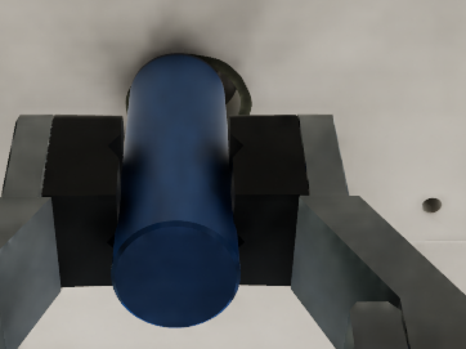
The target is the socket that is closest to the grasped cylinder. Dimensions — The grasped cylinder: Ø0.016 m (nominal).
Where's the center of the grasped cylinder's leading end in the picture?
[177, 94]
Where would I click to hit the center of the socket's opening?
[189, 106]
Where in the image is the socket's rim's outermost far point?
[189, 146]
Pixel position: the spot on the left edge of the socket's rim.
[136, 106]
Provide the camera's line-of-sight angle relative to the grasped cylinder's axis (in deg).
27 deg
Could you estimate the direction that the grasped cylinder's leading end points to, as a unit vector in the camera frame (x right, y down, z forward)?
[-0.02, -0.35, 0.94]
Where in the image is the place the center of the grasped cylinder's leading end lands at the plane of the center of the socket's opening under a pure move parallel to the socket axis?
[177, 88]
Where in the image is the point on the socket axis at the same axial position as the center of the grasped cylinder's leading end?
[189, 112]
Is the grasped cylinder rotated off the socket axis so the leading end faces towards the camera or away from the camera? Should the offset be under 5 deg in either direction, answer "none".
away
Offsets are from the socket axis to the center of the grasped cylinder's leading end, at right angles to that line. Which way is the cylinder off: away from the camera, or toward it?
toward
